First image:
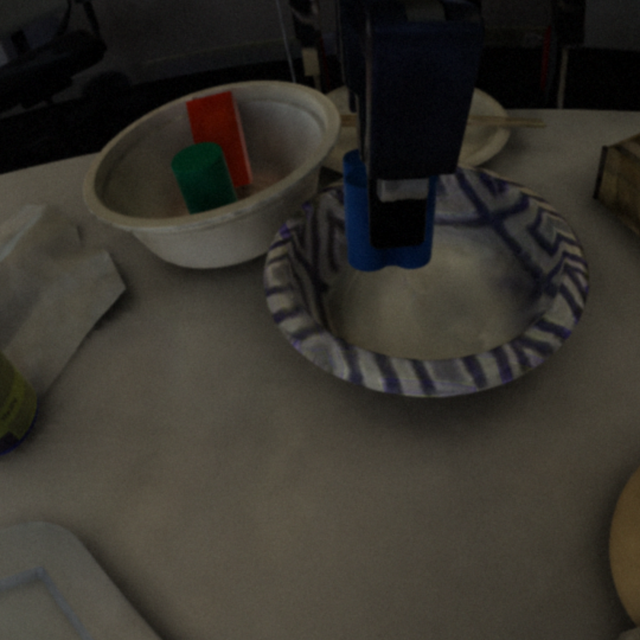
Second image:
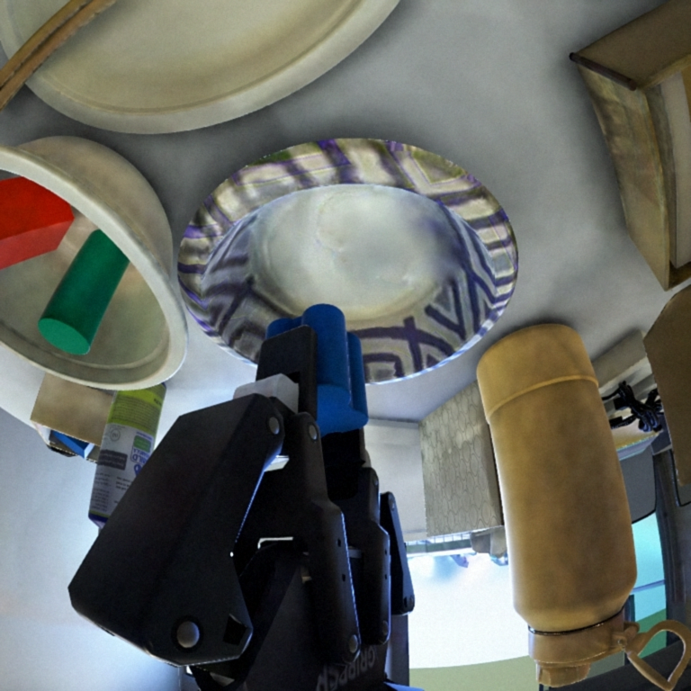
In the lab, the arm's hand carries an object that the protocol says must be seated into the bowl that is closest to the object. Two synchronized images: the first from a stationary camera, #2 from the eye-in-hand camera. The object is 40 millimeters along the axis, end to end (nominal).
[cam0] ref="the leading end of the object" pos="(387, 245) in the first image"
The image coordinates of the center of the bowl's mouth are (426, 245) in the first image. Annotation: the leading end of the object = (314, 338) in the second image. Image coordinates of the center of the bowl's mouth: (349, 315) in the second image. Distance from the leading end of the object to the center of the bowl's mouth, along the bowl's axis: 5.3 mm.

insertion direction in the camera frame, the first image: [0.12, 0.64, 0.75]
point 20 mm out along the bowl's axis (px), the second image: (350, 354)
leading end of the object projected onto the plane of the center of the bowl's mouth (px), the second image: (314, 329)
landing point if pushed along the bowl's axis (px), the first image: (387, 254)

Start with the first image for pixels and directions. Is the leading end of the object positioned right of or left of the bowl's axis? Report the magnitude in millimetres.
left, 17.7 mm

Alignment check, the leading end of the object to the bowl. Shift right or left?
right

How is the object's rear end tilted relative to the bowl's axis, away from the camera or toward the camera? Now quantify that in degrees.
away, 7 degrees

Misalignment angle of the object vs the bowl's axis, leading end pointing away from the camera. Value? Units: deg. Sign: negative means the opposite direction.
-7

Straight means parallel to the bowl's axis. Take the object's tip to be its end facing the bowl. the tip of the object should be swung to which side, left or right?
right

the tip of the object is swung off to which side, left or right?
left

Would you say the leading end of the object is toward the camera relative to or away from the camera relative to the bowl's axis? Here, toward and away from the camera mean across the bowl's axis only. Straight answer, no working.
toward
